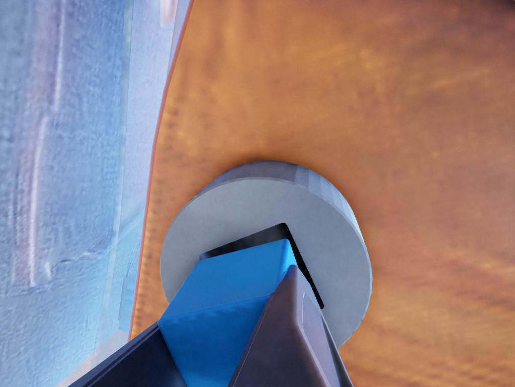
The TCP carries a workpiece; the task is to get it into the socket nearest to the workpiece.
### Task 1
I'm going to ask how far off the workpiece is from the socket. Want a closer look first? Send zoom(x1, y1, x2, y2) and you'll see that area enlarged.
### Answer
zoom(150, 147, 390, 387)
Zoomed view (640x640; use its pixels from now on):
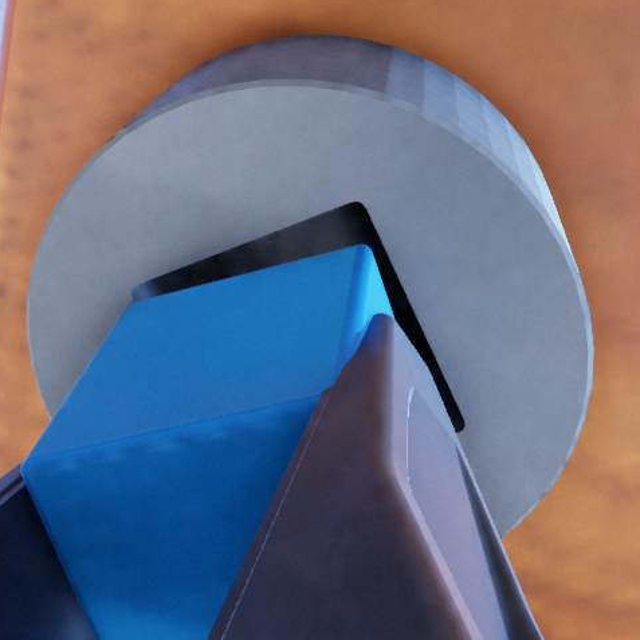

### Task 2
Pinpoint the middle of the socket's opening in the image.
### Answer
[296, 359]

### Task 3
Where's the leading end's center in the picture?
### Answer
[286, 388]

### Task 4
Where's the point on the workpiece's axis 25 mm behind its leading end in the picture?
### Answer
[244, 547]

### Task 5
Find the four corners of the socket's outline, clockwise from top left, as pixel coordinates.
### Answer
[126, 288], [361, 198], [469, 430], [239, 501]

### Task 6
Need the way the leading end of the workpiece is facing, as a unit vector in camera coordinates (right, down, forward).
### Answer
[0.15, -0.28, 0.95]

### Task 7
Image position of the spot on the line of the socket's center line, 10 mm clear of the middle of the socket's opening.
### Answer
[283, 409]

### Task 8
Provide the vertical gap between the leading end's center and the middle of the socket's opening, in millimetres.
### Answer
3 mm

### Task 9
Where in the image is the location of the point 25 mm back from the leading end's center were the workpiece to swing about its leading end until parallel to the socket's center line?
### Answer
[244, 545]

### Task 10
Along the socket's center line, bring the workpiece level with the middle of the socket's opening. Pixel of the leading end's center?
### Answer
[290, 375]

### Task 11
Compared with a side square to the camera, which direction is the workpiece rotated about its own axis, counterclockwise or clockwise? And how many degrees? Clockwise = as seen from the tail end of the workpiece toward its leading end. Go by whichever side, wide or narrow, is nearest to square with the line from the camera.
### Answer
Counterclockwise, 31.9 degrees

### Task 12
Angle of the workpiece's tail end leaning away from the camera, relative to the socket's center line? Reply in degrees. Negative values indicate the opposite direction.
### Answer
0.3

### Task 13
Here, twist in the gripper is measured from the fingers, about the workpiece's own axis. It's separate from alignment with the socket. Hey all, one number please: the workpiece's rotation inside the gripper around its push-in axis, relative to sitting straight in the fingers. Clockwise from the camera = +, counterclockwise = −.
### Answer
5.3°

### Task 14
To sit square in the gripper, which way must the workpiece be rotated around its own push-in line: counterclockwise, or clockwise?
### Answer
It must be rotated counterclockwise, by 5.3 degrees.

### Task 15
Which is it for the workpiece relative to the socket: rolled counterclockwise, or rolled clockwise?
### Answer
Clockwise

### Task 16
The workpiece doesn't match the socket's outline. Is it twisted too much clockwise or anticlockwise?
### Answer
clockwise

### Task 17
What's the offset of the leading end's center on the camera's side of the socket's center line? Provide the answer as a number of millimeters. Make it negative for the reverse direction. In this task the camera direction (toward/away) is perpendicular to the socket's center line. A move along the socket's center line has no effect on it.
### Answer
-2

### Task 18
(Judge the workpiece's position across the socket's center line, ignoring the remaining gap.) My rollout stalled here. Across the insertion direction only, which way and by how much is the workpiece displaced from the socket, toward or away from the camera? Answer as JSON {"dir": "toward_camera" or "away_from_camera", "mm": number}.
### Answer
{"dir": "away_from_camera", "mm": 2}
